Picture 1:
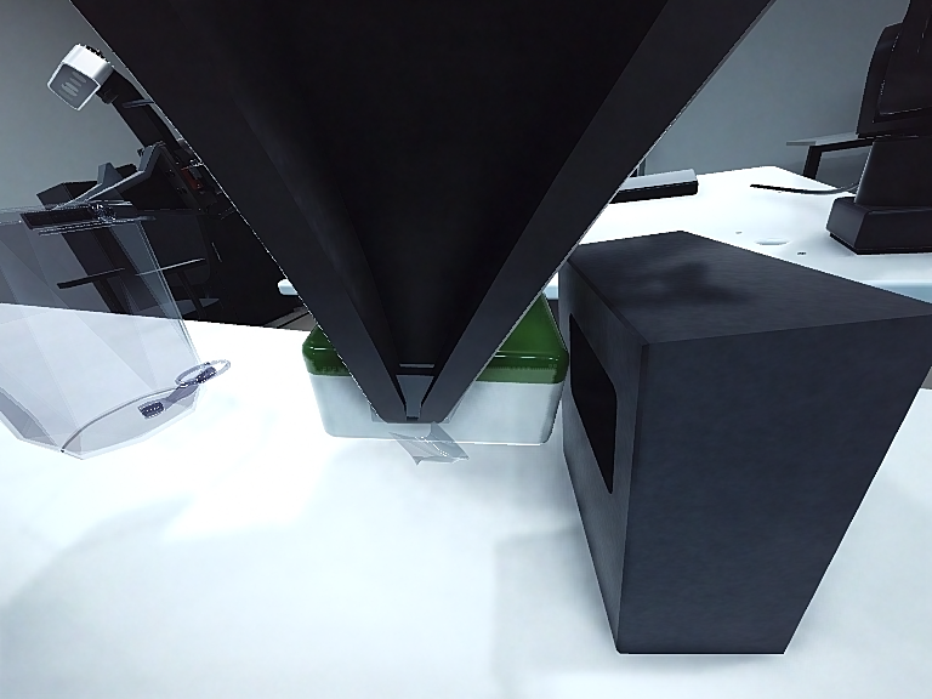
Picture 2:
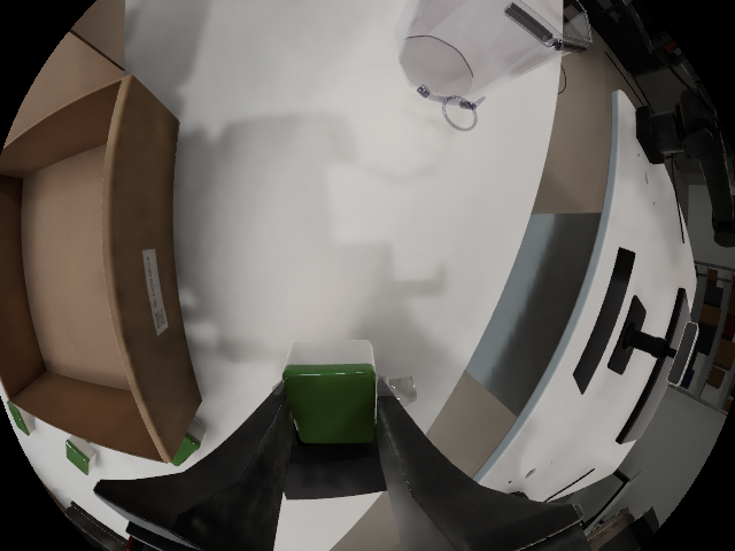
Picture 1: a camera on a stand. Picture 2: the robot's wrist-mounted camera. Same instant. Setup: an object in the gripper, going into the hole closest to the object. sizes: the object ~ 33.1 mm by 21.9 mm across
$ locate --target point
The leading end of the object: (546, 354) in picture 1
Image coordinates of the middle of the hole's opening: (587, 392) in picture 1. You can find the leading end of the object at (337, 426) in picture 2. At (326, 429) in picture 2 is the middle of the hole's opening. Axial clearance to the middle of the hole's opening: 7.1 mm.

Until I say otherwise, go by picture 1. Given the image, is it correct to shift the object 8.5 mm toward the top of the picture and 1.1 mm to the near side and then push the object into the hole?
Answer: Not yet. That move goes the wrong way. Swing the object's tail end 8° toward the bottom of the picture and 8° to the far side, pivoting on its leading end. Turn it 8° counterclockwise, as seen from its tail end. Shift the object 8.5 mm toward the bottom of the picture and 1.1 mm to the near side. Then push it straight in.
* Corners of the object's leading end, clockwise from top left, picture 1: (542, 277), (576, 358), (551, 448), (529, 352)
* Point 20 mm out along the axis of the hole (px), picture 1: (489, 400)
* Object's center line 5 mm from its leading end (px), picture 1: (522, 353)
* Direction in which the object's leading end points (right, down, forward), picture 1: [1.00, 0.04, 0.01]
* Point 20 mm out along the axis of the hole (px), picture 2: (323, 398)
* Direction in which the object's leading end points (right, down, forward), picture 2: [0.01, 0.94, 0.35]
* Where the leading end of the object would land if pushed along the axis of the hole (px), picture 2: (338, 437)
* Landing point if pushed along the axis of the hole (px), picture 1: (581, 350)
